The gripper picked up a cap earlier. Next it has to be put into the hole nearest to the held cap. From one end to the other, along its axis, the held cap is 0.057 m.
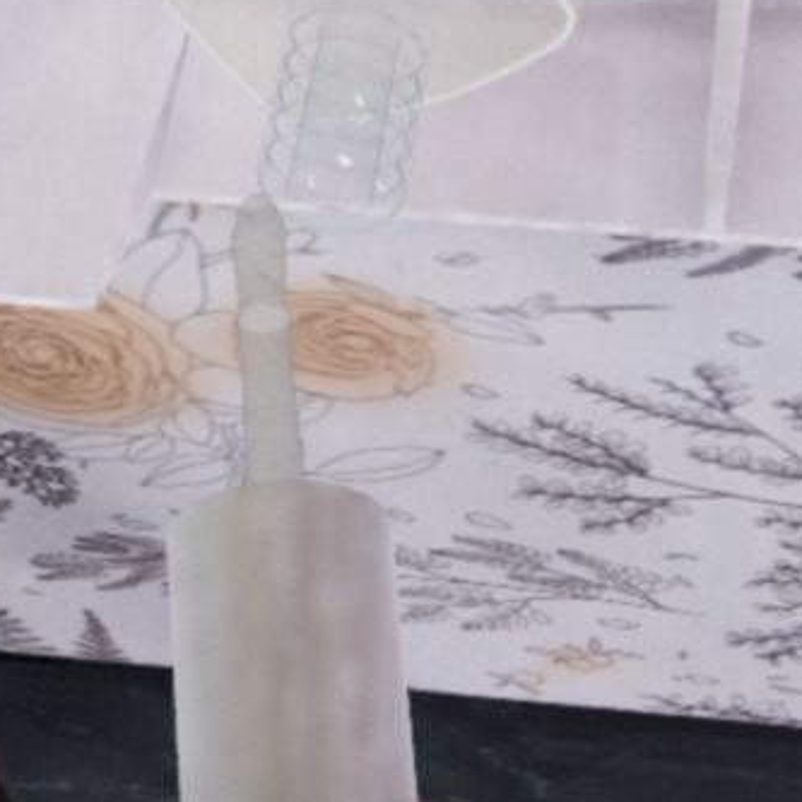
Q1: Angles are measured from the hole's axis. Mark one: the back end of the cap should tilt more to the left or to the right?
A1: left
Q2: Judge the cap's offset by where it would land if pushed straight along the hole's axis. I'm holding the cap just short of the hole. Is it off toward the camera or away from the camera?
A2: It's off toward the camera.
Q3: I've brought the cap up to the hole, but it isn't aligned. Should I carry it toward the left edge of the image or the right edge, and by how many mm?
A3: The right edge, 5.2 mm
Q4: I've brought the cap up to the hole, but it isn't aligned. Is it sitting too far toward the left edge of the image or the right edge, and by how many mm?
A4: The left edge, 5.2 mm
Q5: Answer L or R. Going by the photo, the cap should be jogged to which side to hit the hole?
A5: R
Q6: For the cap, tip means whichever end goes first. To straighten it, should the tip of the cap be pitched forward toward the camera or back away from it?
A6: The tip should be pitched forward toward the camera.
